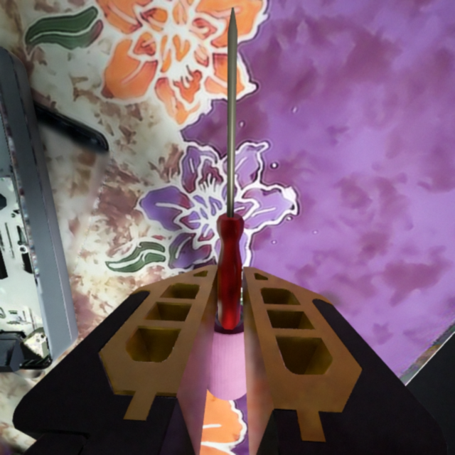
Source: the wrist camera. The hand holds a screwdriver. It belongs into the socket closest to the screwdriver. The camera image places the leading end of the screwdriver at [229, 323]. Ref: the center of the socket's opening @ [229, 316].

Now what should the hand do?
Swing the screwdriver's rear end 11° away from the camera, pivoting on its leading end. Shift the screwdriver 0.95 cm away from the camera. Then guide it straight in.
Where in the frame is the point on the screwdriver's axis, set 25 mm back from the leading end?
[229, 284]
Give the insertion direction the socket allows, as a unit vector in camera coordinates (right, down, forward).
[-0.01, 0.98, 0.21]
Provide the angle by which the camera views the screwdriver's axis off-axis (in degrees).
41
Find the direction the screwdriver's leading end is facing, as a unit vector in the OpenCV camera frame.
[-0.01, 0.92, 0.39]
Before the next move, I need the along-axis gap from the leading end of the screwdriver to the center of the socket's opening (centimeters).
0.26
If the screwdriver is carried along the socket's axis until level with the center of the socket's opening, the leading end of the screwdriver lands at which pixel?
[229, 328]
